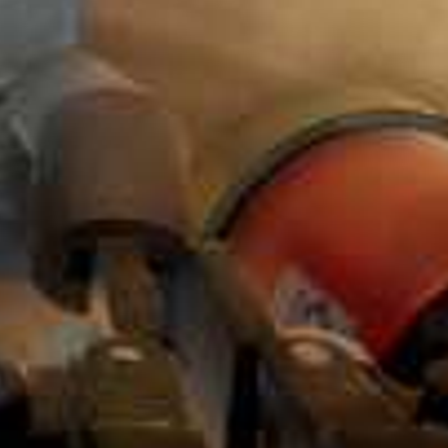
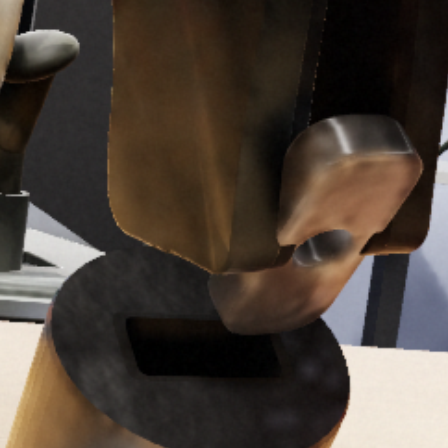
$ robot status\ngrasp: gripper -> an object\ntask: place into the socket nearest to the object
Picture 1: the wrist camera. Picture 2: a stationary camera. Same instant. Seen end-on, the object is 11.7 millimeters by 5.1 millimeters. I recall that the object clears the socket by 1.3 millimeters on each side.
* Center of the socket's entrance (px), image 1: (113, 270)
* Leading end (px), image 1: (145, 278)
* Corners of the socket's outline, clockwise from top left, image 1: (80, 250), (159, 264), (144, 290), (67, 276)
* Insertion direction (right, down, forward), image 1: [0.03, -0.77, 0.63]
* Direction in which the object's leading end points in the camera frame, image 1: [0.00, -0.87, 0.50]
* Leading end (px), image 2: (255, 314)
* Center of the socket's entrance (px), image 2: (204, 347)
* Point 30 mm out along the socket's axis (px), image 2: (305, 90)
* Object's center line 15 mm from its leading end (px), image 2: (322, 212)
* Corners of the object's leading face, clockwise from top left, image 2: (200, 297), (288, 289), (309, 331), (221, 341)
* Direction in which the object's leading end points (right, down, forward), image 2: [-0.47, 0.61, 0.64]
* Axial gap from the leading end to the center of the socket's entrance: 2.4 mm
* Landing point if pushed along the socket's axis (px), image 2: (248, 332)
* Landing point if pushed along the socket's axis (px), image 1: (144, 268)

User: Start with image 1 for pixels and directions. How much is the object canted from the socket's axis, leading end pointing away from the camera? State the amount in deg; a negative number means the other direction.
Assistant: -10

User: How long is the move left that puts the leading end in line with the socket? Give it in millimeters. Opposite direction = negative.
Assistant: 5.4

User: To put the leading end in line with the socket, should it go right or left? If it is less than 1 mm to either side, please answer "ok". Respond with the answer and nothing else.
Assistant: Left

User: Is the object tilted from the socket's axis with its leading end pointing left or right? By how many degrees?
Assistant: 1° left

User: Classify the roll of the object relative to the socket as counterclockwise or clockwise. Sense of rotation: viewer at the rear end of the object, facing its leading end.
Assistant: Counterclockwise

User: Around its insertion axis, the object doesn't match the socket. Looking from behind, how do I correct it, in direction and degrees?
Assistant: Clockwise by 12°
